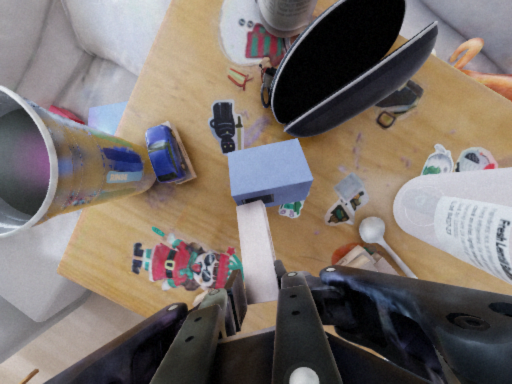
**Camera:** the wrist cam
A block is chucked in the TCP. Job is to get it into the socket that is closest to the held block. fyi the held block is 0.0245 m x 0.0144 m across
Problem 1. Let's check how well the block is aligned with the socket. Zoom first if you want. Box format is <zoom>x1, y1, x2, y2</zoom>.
<zoom>170, 160, 340, 330</zoom>
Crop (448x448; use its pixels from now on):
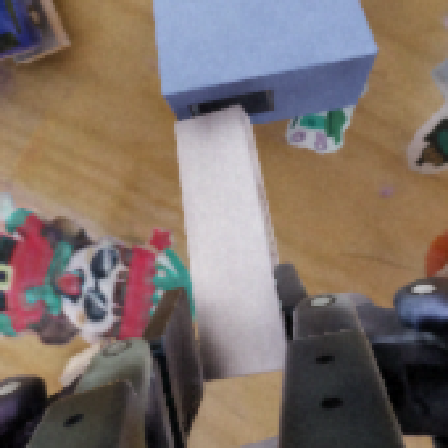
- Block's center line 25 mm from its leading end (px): (223, 188)

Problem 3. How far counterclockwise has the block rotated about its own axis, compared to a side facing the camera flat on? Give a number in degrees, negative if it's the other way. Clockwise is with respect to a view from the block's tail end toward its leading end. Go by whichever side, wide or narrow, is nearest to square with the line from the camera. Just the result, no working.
15

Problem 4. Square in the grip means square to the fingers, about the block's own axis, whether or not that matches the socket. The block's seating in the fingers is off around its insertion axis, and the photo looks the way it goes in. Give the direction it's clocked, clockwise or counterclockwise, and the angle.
counterclockwise, 11°

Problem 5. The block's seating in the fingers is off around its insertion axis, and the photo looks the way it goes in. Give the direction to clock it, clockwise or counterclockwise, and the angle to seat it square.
clockwise, 11°
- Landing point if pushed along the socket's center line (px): (211, 112)

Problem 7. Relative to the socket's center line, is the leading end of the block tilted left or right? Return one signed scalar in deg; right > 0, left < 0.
0
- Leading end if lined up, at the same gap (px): (234, 116)
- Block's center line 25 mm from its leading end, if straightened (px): (223, 189)

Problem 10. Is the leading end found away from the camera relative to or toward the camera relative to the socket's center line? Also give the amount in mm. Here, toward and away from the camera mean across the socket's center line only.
Unclear from this view: probably between 2.0 mm toward and 8.0 mm away. A closer look or another angle would help.
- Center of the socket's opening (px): (233, 108)
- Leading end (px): (212, 120)
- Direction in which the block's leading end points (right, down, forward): [-0.16, -0.87, 0.47]
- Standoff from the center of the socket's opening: 3.2 mm
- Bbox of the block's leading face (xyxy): [173, 103, 250, 134]

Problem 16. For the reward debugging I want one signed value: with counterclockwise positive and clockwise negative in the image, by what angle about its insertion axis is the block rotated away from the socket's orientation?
10°

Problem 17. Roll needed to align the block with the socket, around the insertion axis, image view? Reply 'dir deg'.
cw 10

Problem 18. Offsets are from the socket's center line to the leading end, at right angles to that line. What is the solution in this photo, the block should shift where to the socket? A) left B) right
B
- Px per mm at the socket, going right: 2.8
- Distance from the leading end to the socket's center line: 7.9 mm
